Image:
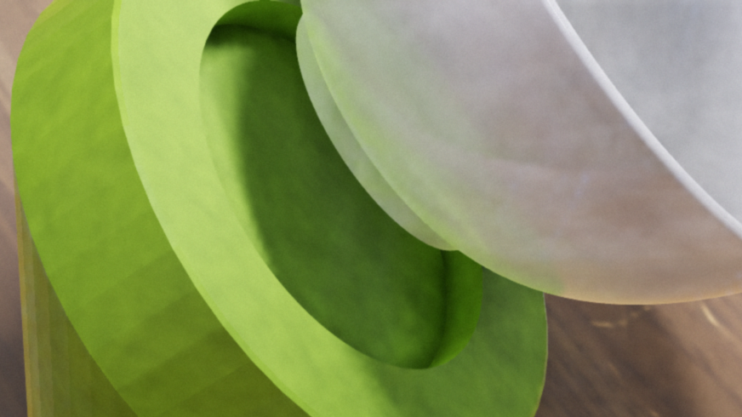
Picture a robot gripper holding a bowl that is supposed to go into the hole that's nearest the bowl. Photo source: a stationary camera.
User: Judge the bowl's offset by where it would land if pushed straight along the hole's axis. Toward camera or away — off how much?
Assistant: 17 mm away from the camera.
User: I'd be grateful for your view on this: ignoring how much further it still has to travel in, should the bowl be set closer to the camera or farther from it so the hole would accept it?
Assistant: closer
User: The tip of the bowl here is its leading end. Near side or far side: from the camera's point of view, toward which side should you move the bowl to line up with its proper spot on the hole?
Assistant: Near side
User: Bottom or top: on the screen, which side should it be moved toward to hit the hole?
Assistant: bottom
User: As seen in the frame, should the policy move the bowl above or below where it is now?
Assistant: Below
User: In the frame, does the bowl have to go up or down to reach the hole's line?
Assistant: It has to go down in the frame.
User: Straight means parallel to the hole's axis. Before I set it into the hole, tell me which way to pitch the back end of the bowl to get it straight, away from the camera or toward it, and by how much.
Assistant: Toward the camera by 8°
